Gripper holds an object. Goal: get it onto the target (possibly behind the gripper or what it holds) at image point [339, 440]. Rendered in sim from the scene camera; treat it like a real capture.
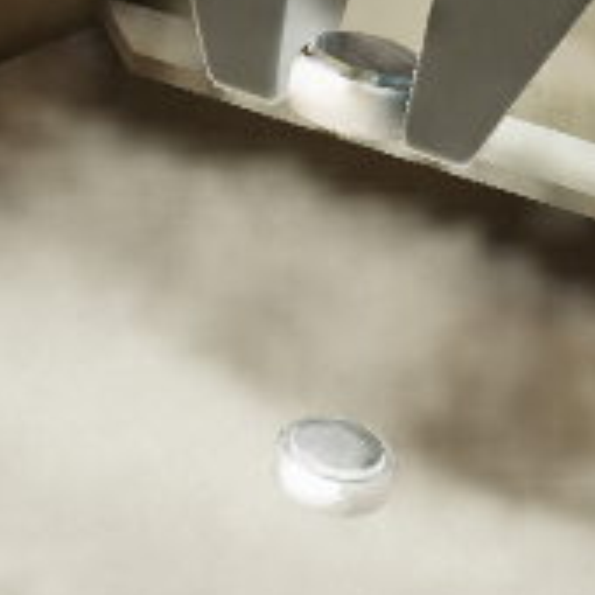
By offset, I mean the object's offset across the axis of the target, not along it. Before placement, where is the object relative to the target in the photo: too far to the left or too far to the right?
It's too far to the left.
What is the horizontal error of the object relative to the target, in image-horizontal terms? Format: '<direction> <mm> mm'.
left 3.8 mm
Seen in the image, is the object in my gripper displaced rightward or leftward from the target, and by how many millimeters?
Leftward, 3.8 mm
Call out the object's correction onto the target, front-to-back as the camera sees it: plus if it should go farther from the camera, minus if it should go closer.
+5.0 mm
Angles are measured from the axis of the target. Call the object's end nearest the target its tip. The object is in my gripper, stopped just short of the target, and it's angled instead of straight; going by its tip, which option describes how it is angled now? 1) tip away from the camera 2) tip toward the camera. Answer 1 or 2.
1
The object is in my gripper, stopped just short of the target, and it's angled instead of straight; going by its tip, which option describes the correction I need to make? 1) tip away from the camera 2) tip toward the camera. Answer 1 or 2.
2
